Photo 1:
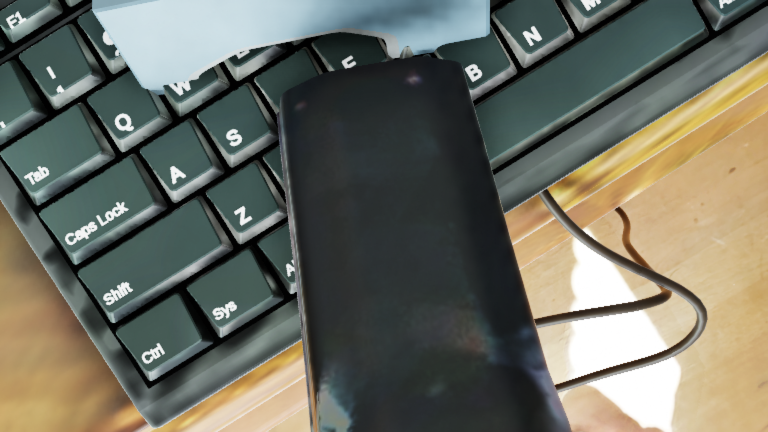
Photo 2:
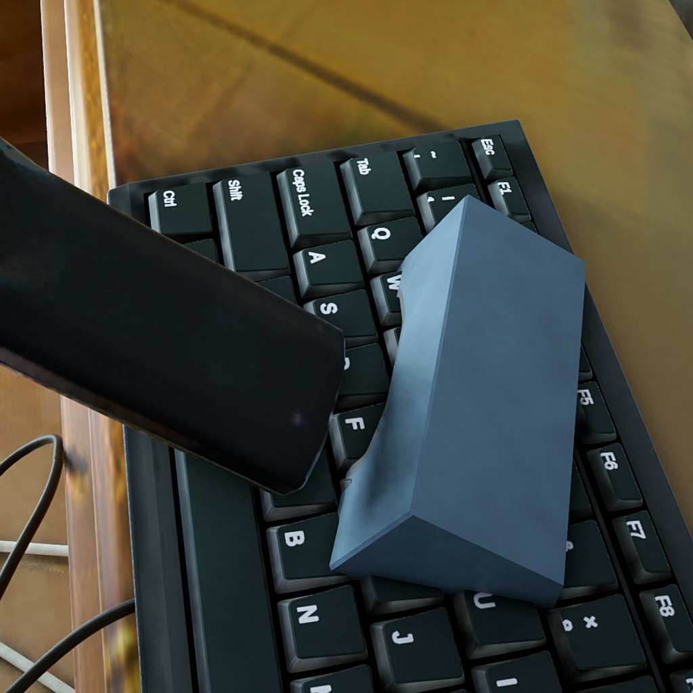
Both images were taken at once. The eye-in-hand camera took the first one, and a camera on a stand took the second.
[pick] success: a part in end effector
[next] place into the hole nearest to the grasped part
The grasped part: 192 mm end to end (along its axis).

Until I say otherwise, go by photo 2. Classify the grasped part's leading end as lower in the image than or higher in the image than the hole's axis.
Lower
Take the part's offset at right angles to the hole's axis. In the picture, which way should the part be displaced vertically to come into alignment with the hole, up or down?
Up
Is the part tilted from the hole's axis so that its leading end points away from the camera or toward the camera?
Away
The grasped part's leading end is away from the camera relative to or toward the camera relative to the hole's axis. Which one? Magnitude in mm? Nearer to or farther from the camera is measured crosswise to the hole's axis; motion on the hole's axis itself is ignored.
Toward, 16 mm
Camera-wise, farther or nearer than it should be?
Nearer
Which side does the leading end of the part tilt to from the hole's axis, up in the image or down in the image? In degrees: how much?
Down, 2°
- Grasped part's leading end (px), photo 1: (365, 77)
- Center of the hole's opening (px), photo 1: (287, 65)
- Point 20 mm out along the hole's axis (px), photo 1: (294, 123)
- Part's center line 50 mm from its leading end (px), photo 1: (392, 238)
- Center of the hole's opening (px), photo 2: (378, 370)
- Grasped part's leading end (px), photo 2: (328, 407)
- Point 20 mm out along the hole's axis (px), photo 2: (312, 337)
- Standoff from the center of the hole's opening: 13 mm
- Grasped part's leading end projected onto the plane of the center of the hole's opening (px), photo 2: (372, 429)
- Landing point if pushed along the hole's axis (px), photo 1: (359, 41)
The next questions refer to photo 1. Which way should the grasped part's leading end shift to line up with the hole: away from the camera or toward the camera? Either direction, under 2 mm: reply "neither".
Away
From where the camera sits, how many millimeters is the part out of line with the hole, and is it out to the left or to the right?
20 mm, to the right
